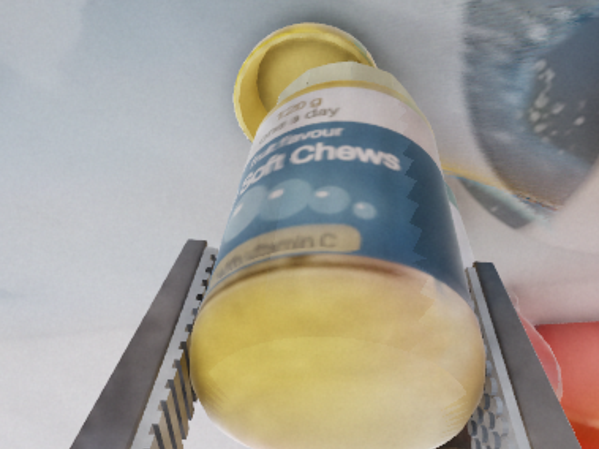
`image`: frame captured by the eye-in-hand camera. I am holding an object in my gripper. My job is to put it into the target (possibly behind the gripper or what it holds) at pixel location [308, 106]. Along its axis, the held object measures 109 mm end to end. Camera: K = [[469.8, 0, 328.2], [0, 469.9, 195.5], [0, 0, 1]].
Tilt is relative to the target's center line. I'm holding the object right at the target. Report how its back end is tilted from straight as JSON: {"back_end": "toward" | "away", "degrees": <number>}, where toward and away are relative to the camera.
{"back_end": "away", "degrees": 5}
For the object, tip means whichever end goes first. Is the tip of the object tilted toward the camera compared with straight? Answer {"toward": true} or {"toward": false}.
{"toward": true}
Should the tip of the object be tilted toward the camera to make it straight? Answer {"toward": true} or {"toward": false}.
{"toward": false}
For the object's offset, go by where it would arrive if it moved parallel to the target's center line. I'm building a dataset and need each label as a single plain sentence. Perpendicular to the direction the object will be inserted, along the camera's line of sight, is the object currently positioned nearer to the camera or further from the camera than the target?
It is positioned nearer to the camera.
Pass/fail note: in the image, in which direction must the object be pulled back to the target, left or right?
Left
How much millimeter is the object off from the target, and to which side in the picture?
15.1 mm to the right
